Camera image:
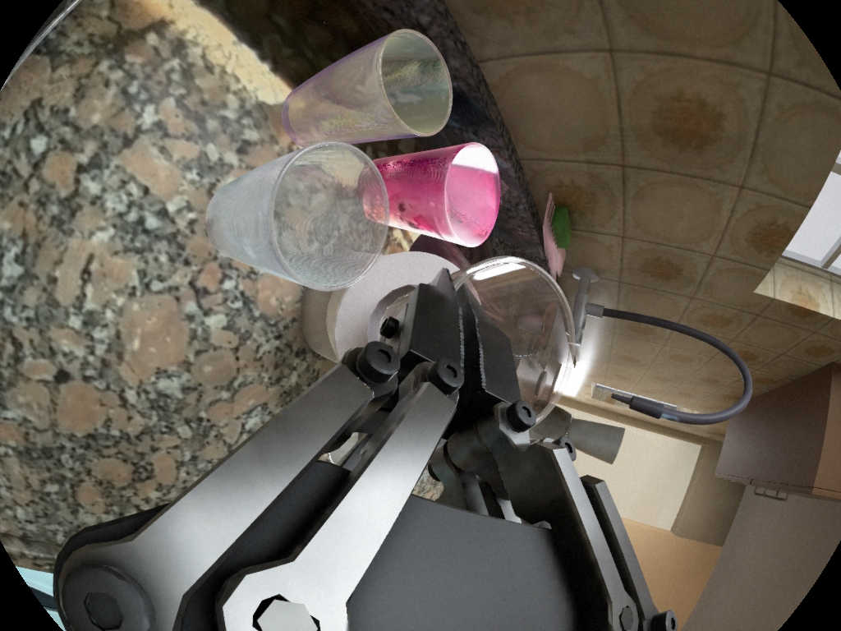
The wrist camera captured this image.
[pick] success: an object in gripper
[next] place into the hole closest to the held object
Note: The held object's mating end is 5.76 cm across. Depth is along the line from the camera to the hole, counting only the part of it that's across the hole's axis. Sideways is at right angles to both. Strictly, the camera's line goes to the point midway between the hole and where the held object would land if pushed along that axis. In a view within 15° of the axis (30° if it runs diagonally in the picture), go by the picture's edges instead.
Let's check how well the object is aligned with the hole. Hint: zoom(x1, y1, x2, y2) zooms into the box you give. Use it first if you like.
zoom(290, 220, 560, 490)
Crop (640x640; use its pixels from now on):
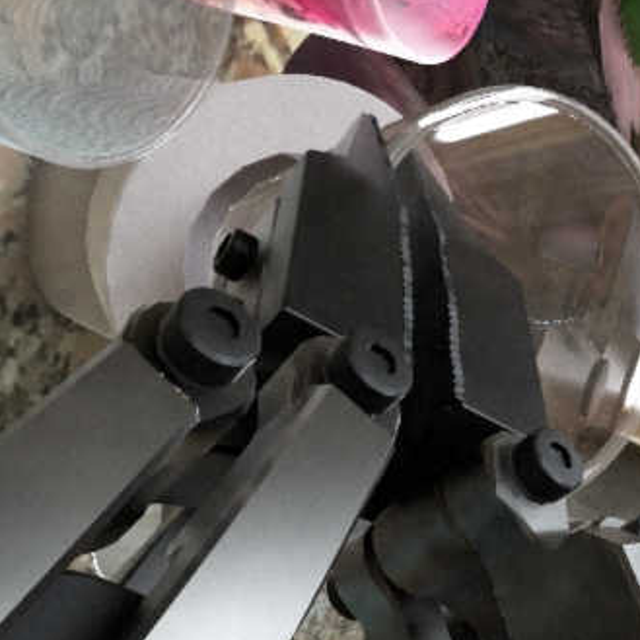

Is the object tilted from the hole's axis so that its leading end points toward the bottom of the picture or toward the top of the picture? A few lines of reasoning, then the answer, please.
Leading end at (301, 272)
50 mm back along its center line: (396, 287)
If it were straight, that would be at (388, 318)
The difference has a component of 31.2 px toward the top of the picture
At about 5.18 px/mm, that's 31.2 / 5.18 = 6.0 mm
Its back end leans asin(6.0 / 50) = 7° that way, so its leading end points toward the bottom of the picture
Answer: down
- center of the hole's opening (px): (295, 267)
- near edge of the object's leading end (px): (216, 228)
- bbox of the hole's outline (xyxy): [182, 153, 398, 375]
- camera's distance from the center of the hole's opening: 20.0 cm
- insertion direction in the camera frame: [-0.34, -0.12, 0.93]
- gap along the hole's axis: 4.4 mm
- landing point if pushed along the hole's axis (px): (295, 269)
